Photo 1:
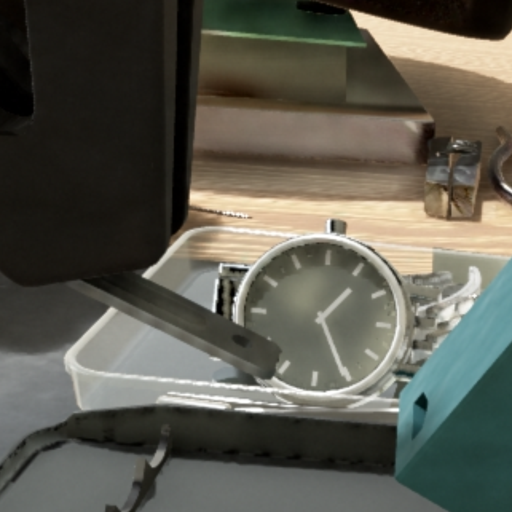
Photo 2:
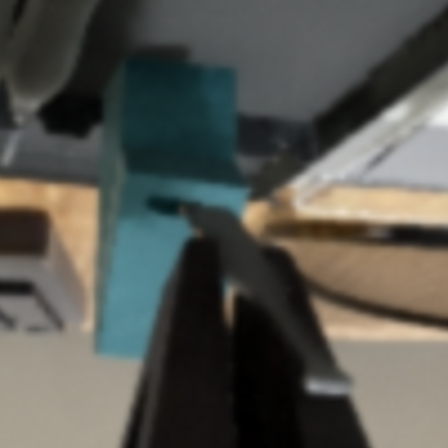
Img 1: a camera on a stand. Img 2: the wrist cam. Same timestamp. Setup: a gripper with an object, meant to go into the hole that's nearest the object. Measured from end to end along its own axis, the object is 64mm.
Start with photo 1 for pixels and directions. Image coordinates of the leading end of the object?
[277, 364]

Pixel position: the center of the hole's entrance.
[420, 412]

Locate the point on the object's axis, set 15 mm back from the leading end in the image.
[137, 295]

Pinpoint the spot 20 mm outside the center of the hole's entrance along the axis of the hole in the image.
[256, 310]

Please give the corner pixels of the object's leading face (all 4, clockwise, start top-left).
[283, 345], [275, 374], [270, 383], [279, 354]

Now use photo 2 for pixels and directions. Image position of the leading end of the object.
[205, 209]

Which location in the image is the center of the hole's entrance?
[172, 207]

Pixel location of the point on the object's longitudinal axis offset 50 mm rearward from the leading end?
[290, 330]

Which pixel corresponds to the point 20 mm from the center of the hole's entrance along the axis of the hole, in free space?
[186, 256]

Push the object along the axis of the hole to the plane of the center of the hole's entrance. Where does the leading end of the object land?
[193, 177]

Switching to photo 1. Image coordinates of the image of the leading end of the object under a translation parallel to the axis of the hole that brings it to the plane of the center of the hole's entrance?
[394, 434]

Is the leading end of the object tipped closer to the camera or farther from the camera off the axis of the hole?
closer

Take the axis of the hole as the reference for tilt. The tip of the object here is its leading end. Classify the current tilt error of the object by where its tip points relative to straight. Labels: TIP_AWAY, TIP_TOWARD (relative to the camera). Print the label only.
TIP_TOWARD

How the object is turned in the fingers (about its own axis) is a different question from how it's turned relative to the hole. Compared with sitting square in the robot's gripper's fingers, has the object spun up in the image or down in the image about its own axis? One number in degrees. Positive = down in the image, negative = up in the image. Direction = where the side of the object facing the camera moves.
-0.3

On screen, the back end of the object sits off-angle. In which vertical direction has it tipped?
Down

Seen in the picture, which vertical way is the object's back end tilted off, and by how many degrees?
Down, 5.2°

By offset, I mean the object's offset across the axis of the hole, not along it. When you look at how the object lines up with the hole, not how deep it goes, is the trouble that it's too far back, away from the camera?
Yes

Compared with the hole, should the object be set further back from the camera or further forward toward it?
Further forward
